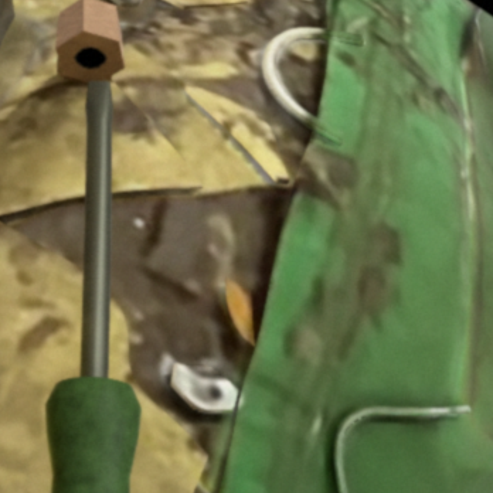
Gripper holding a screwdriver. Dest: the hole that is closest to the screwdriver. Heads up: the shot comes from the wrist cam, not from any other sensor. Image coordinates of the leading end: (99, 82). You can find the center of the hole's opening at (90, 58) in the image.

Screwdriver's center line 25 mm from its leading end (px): (98, 165)
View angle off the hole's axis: 23.8°
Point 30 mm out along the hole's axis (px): (90, 110)
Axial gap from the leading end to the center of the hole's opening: 22.5 mm
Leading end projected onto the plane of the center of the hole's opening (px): (98, 45)
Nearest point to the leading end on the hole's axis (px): (90, 95)
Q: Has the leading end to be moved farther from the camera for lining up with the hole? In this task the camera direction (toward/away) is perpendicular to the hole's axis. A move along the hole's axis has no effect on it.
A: Yes
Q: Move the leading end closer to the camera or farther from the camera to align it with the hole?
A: Farther
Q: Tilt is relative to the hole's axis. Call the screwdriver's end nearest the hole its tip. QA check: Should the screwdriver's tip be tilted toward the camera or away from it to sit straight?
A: The tip should be tilted 18.2° away from the camera.
